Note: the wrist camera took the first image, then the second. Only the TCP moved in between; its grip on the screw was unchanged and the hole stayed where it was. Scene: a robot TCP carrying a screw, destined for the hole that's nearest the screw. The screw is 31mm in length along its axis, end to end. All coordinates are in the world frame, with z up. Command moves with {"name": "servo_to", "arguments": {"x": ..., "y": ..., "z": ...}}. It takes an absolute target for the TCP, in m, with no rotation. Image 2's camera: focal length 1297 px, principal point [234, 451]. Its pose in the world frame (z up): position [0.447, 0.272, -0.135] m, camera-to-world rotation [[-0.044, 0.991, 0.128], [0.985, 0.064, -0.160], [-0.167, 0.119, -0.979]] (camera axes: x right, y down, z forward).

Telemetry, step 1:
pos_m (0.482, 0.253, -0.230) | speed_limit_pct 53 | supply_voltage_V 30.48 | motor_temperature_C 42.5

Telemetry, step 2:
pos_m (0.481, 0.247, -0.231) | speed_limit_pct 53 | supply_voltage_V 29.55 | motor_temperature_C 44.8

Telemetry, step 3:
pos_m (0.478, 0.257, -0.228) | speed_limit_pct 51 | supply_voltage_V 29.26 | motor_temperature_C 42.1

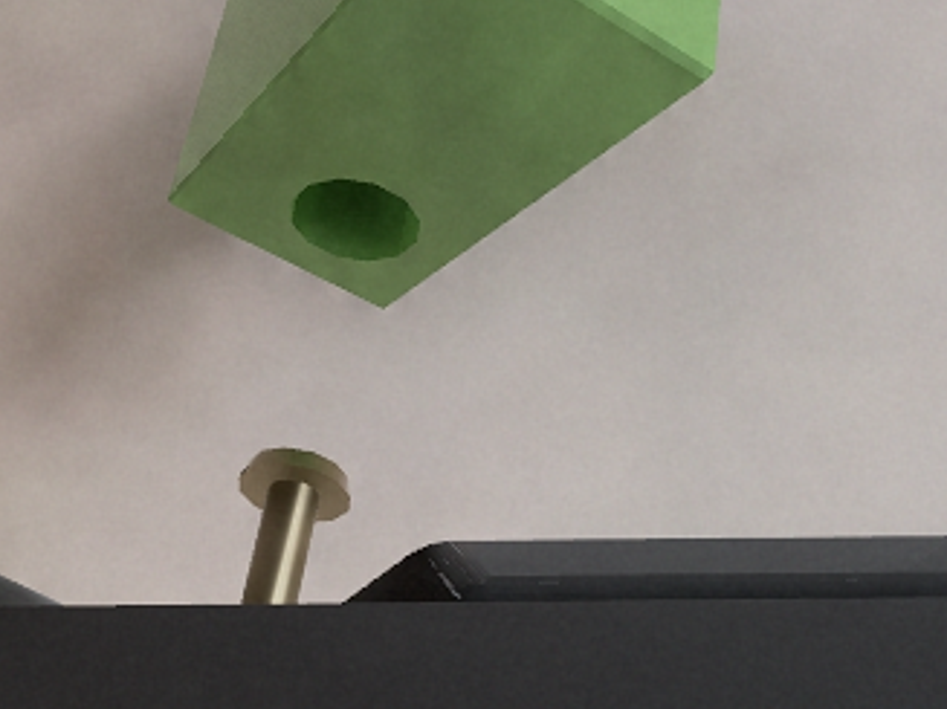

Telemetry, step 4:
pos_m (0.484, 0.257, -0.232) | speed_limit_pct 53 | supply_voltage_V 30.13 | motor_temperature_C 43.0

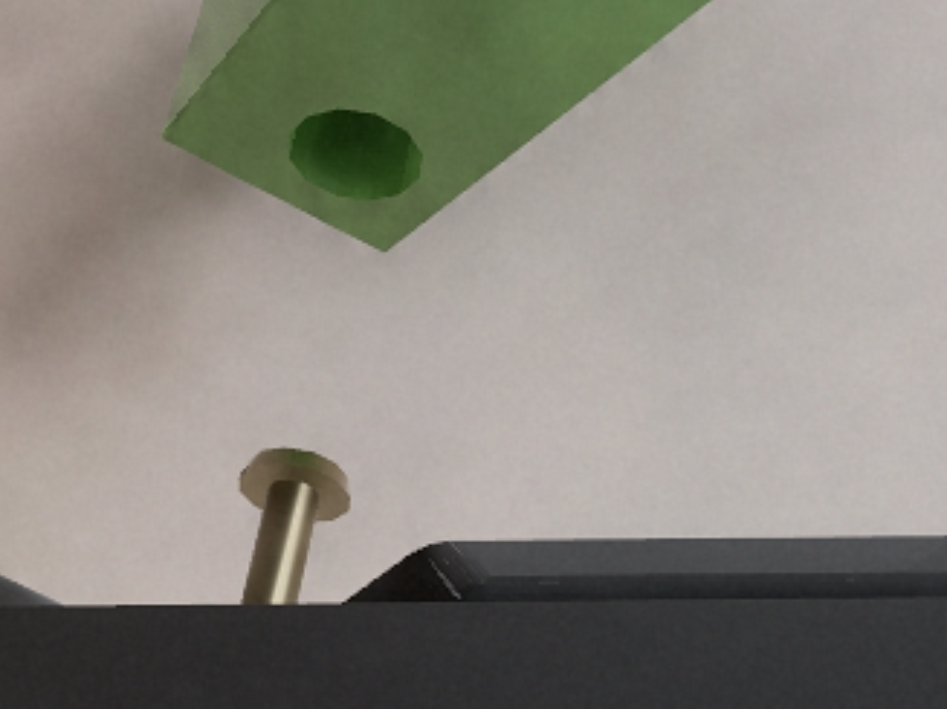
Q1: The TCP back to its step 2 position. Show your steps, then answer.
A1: Now at (0.484, 0.257, -0.232)
Move by (-0.003, -0.010, 0.001)
x: 0.484 - 0.003 = 0.481
y: 0.257 - 0.010 = 0.247
z: -0.232 + 0.001 = -0.231
=> {"name": "servo_to", "arguments": {"x": 0.481, "y": 0.247, "z": -0.231}}
